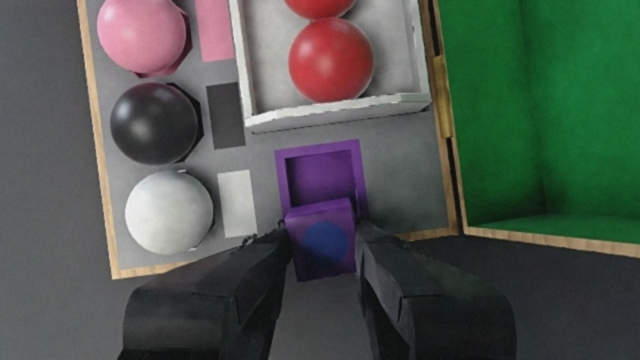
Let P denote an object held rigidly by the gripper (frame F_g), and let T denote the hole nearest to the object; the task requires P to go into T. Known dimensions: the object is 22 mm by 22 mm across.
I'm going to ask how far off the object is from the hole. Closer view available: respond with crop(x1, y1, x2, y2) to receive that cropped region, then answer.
crop(230, 90, 500, 360)
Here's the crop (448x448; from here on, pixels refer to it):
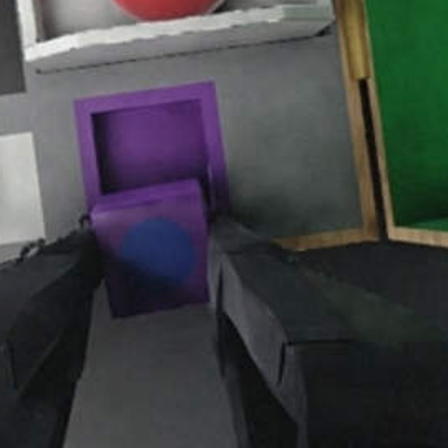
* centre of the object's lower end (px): (157, 235)
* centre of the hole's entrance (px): (152, 161)
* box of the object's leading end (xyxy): [99, 177, 215, 292]
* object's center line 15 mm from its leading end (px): (157, 249)
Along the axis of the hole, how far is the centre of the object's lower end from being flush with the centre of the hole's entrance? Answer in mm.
Hard to tell when looking along the axis: about 0 to 9 mm. A side view would help.
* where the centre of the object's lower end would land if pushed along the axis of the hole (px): (157, 234)
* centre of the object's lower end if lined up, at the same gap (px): (152, 161)
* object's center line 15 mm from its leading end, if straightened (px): (157, 242)
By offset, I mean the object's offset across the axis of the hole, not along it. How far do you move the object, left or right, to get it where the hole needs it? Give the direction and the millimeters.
1.2 mm left
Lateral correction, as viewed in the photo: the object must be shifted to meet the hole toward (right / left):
Left
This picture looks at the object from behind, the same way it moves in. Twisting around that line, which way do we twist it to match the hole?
Clockwise.
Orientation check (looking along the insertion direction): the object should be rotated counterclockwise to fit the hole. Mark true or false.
False
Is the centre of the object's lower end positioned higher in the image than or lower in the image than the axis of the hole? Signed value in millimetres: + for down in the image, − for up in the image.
16.2
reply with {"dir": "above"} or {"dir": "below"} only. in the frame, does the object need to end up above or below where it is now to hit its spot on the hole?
{"dir": "above"}
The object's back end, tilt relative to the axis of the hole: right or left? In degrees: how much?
0°
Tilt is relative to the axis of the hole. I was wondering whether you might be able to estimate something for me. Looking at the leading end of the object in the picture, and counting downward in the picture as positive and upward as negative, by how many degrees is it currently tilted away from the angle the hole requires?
-5°
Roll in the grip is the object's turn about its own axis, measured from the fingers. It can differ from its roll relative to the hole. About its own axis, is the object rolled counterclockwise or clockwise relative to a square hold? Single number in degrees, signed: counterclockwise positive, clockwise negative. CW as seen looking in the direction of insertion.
11
